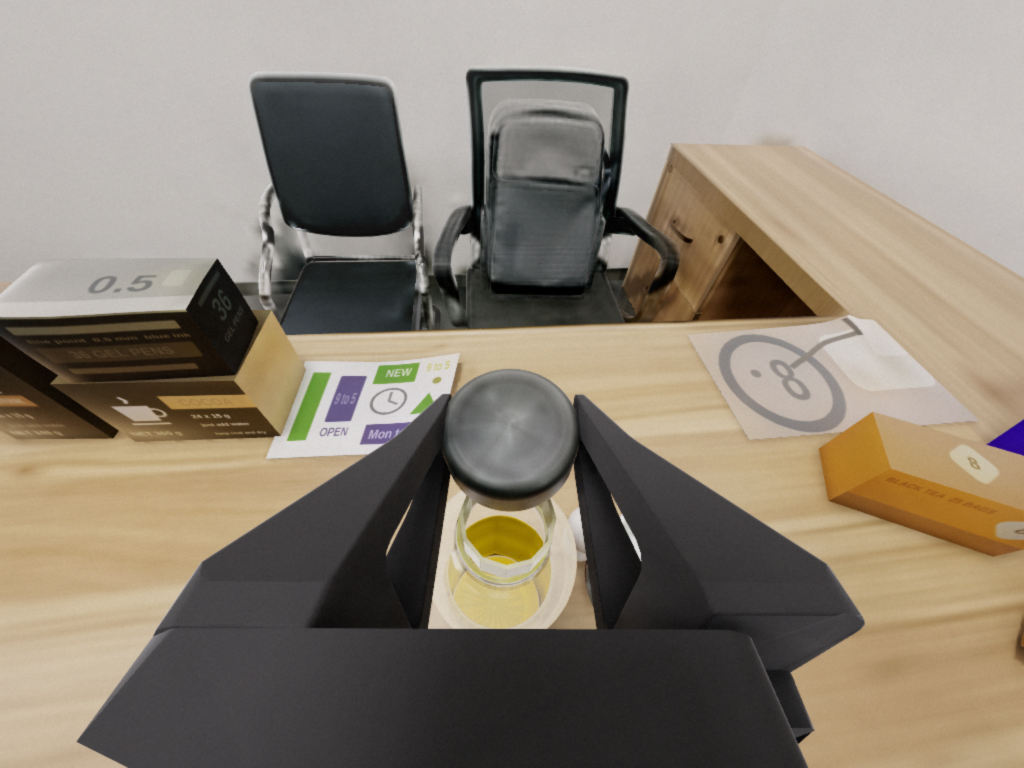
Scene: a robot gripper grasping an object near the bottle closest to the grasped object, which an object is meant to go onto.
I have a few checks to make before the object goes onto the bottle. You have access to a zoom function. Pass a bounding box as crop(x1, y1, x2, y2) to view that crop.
crop(370, 350, 670, 650)
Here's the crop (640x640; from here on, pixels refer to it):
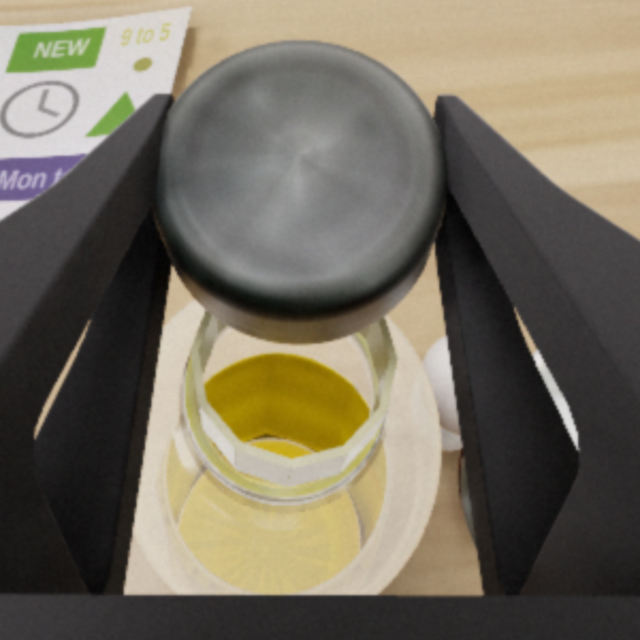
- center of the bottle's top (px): (294, 354)
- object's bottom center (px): (299, 205)
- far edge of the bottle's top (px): (305, 259)
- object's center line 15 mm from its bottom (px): (298, 164)
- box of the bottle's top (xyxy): [191, 260, 396, 466]
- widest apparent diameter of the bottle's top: 208 px
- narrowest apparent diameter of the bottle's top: 202 px
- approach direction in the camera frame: [-0.06, 0.63, 0.78]
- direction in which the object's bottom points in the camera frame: [0.01, 0.52, 0.85]
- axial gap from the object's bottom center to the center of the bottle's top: 29.3 mm
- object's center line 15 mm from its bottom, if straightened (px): (305, 152)
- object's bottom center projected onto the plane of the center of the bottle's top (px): (291, 284)
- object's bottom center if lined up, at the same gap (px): (303, 284)
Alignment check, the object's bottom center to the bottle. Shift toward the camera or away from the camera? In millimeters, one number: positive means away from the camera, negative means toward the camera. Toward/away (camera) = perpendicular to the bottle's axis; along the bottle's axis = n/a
-12.6
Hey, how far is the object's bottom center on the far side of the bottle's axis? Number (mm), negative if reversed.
+12.6
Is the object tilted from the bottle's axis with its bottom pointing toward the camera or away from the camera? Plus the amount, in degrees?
away, 7.8°
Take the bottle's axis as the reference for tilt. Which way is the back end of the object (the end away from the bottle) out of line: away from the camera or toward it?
Toward it
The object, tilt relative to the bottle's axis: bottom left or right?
right
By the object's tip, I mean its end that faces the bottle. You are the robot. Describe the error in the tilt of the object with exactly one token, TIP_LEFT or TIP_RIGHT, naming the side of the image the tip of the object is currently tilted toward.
TIP_RIGHT
